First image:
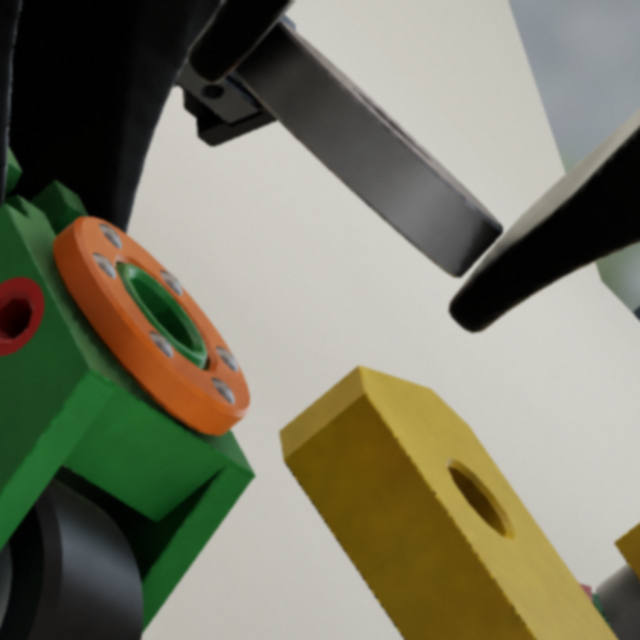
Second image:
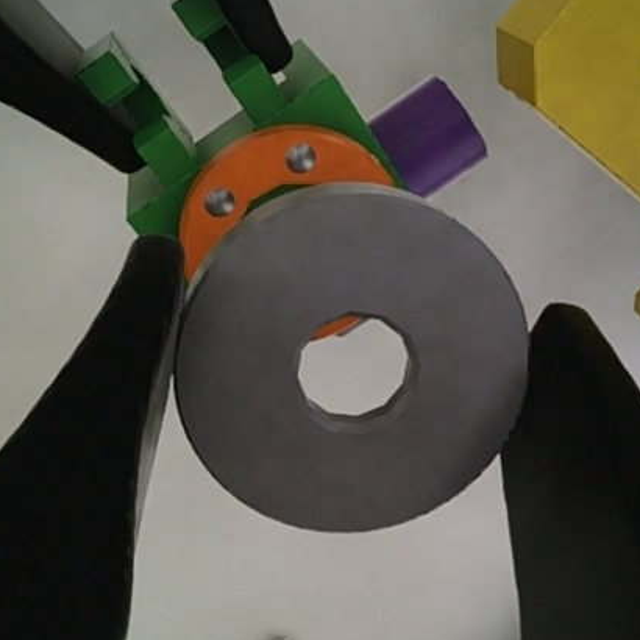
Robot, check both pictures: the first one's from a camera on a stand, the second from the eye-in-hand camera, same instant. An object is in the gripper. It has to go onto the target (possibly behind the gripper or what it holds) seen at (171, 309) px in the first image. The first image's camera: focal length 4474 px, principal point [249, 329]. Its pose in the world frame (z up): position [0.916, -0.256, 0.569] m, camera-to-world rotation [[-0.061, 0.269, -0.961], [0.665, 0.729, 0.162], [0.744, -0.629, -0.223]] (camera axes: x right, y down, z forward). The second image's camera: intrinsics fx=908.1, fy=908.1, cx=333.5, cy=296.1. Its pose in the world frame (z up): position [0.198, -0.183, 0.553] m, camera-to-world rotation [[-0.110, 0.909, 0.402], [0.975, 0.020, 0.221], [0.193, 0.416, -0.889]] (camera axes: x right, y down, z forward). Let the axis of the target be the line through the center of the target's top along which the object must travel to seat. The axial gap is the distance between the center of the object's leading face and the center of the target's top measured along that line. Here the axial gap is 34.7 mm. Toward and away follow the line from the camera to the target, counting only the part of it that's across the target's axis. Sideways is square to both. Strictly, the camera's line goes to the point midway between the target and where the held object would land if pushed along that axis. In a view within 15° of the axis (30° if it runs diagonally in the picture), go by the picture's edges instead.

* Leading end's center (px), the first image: [345, 175]
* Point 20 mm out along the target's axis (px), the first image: [267, 227]
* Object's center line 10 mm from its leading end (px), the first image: [390, 126]
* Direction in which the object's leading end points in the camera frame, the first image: [-0.68, 0.73, 0.09]
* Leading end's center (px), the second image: [345, 347]
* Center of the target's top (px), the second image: [298, 246]
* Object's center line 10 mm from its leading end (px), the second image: [355, 372]
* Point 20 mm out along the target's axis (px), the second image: [318, 293]
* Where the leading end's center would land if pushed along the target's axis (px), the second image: [305, 255]
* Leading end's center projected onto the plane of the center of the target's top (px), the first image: [176, 319]
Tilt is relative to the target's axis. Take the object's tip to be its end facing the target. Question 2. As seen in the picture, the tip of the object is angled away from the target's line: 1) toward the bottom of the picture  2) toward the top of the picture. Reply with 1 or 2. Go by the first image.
1
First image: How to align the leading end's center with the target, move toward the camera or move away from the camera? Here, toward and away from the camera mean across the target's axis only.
Away
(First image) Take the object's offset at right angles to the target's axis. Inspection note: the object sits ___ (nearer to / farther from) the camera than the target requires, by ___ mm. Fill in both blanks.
Nearer to, 1.4 mm
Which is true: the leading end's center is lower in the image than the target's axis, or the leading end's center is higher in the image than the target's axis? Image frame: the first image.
Lower
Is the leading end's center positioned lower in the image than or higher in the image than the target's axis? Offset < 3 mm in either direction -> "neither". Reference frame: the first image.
neither
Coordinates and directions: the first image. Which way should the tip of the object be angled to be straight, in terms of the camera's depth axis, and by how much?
Away from the camera, 8°
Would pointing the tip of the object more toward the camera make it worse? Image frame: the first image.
Yes
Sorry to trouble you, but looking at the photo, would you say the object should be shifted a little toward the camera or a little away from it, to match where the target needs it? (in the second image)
toward
